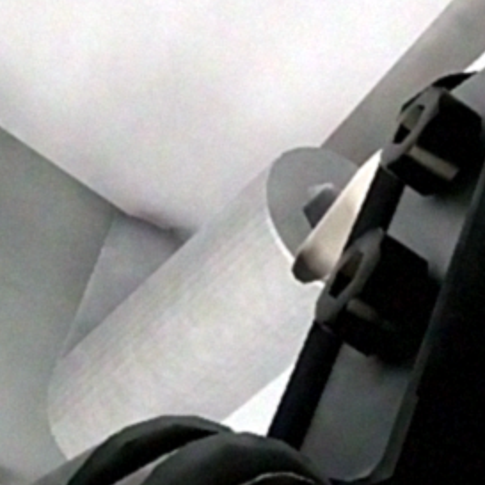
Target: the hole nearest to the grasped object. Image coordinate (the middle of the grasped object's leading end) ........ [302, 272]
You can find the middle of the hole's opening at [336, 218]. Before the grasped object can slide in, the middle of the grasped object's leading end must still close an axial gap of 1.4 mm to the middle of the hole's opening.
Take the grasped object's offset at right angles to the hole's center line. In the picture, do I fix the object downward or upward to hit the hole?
Fix it upward in the picture.
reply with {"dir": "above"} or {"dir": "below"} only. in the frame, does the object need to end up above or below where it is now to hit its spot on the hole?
{"dir": "above"}
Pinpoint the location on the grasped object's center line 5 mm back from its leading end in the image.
[329, 247]
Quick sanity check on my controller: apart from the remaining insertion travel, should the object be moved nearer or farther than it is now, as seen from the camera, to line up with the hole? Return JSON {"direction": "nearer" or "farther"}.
{"direction": "farther"}
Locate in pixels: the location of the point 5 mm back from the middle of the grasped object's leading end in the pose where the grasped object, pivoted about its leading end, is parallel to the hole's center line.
[330, 248]
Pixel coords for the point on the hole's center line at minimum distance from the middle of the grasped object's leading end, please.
[344, 211]
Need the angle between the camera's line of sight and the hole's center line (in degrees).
50
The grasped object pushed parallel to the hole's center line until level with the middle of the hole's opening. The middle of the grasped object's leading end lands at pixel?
[294, 279]
